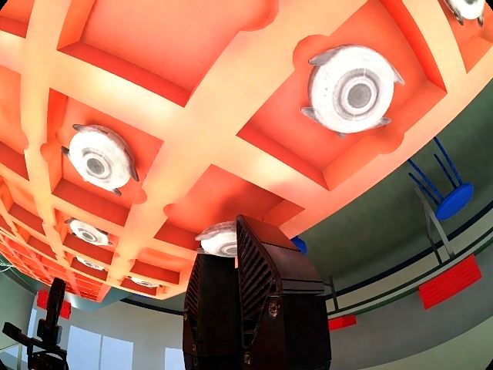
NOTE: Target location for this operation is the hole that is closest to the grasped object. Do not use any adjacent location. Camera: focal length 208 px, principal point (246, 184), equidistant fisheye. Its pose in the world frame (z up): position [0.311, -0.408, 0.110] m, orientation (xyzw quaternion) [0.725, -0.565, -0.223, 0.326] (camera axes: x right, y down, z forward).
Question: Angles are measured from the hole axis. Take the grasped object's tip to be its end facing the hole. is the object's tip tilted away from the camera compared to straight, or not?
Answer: no
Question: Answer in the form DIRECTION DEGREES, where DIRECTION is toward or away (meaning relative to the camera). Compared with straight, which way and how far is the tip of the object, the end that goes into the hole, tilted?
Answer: toward 6
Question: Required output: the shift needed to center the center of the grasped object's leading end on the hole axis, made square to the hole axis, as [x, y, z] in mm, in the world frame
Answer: [1.4, 10.0, 0.0]
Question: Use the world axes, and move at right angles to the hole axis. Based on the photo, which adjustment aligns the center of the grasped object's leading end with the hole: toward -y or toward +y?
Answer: +y
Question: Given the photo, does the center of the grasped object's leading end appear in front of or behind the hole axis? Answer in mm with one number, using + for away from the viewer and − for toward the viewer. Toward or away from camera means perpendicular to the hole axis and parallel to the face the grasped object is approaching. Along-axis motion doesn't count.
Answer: 3
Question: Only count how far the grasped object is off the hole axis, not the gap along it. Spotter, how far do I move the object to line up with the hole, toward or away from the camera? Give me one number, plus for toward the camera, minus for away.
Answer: +3 mm
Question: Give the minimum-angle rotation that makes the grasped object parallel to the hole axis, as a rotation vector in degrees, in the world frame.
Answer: [-3, 6, 0]
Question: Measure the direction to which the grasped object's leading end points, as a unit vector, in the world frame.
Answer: [0.10, 0.05, -0.99]
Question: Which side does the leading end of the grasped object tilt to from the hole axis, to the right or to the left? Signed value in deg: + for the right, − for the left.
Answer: -2
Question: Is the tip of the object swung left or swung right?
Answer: It's swung left.
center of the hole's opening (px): (219, 226)
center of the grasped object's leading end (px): (235, 234)
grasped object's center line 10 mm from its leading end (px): (236, 249)
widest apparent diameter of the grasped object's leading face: 68 px
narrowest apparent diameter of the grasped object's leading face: 28 px
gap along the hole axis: 4 mm
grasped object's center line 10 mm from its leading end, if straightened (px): (235, 249)
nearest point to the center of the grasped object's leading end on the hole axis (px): (219, 231)
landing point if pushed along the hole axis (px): (235, 229)
